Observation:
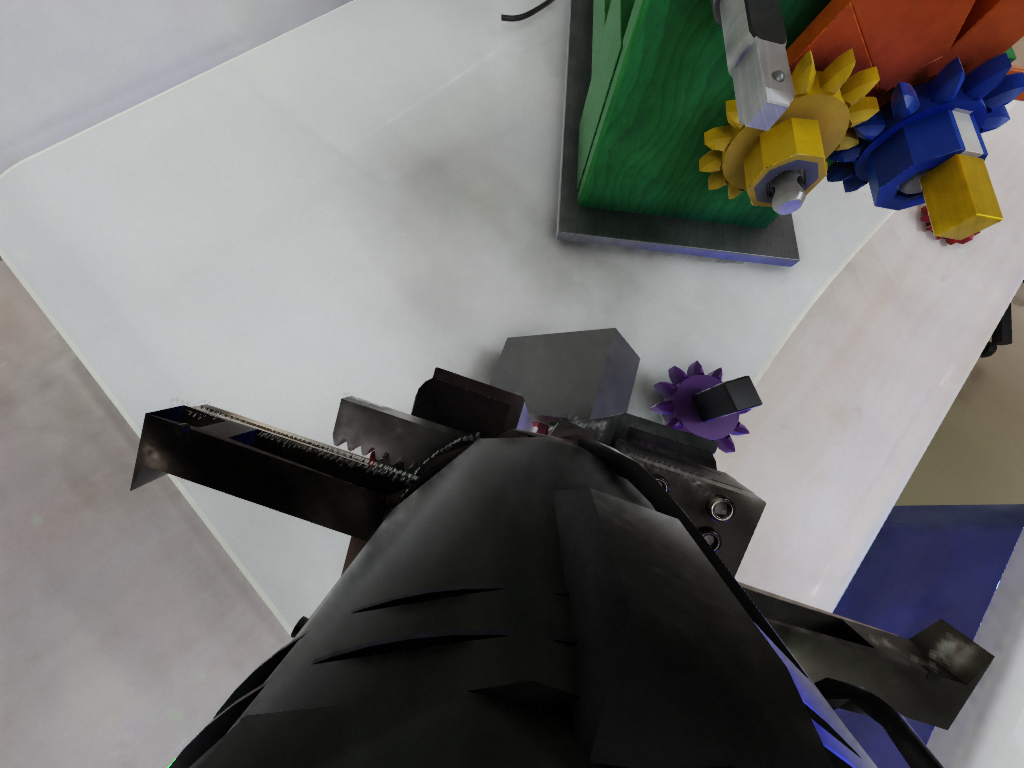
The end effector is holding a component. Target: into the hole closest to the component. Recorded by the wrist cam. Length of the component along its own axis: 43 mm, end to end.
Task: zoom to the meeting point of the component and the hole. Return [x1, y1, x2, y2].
[480, 370, 580, 470]
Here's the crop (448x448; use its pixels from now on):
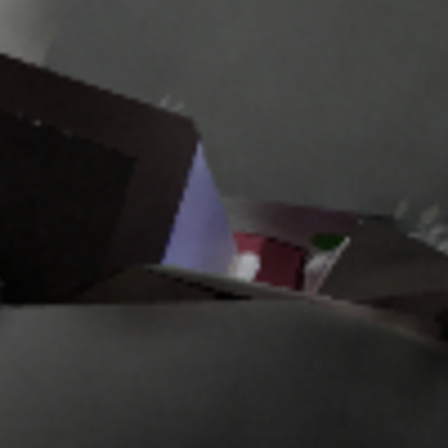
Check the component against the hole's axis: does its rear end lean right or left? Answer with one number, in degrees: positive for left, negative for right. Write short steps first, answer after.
Leading end at (278, 247)
10 mm back along its center line: (249, 341)
If it were straight, that would be at (248, 340)
The difference has a component of 1.6 px right
At about 9.95 px/mm, that's 1.6 / 9.95 = 0.2 mm
Its rear end leans asin(0.2 / 10) = 1° that way, so its leading end points left
=> -1
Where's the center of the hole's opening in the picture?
(372, 258)
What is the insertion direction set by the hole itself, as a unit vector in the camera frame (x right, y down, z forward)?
[0.33, -0.90, 0.29]
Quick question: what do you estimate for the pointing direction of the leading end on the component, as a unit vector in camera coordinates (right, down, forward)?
[0.31, -0.92, 0.24]
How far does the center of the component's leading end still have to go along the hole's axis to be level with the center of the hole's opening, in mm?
1.7 mm
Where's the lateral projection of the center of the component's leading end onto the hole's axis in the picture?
(367, 274)
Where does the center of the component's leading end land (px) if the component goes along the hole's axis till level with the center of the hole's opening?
(283, 232)
